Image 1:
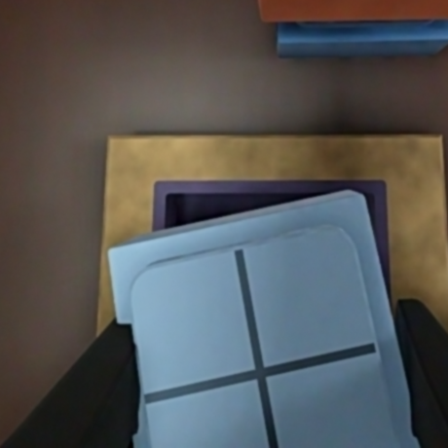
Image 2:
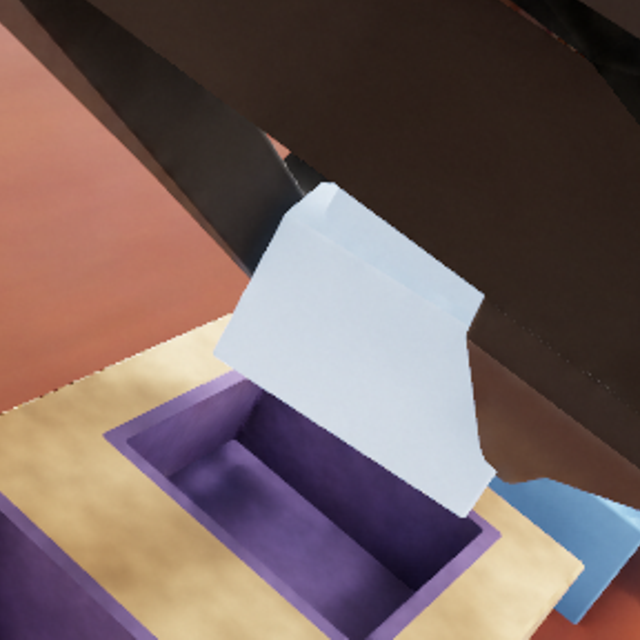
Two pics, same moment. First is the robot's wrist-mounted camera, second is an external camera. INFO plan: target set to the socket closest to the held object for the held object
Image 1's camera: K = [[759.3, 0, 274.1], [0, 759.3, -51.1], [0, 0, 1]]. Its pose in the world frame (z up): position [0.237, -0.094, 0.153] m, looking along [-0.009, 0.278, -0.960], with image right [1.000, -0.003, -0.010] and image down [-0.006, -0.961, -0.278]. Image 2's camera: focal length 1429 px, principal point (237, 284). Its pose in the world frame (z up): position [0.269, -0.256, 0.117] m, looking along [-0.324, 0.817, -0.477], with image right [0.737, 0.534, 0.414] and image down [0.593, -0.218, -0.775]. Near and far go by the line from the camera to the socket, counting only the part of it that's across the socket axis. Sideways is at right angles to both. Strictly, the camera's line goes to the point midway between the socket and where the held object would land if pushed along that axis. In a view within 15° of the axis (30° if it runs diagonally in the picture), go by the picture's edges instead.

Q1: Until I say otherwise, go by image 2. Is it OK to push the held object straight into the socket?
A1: No. Twist the held object 11.5° clockwise, as seen from its rear end. Then push it straight in.
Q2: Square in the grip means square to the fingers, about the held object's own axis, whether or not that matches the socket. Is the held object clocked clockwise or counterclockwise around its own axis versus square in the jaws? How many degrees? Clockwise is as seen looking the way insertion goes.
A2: 11.7° counterclockwise
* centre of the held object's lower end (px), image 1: (266, 328)
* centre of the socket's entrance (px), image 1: (270, 306)
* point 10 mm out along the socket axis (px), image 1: (268, 317)
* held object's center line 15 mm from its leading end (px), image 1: (262, 354)
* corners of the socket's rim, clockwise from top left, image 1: (165, 193), (374, 192), (383, 428), (157, 428)
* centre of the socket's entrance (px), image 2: (313, 487)
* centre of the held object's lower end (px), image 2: (378, 378)
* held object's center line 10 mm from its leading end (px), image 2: (419, 311)
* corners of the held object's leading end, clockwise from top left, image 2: (210, 354), (308, 261), (525, 398), (463, 520)
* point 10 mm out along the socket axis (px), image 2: (350, 427)
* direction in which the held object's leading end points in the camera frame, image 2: [-0.41, 0.78, 0.47]
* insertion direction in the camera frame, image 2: [-0.41, 0.78, 0.48]
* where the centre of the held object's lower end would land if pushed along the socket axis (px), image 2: (311, 486)
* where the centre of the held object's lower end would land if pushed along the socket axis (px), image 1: (268, 306)
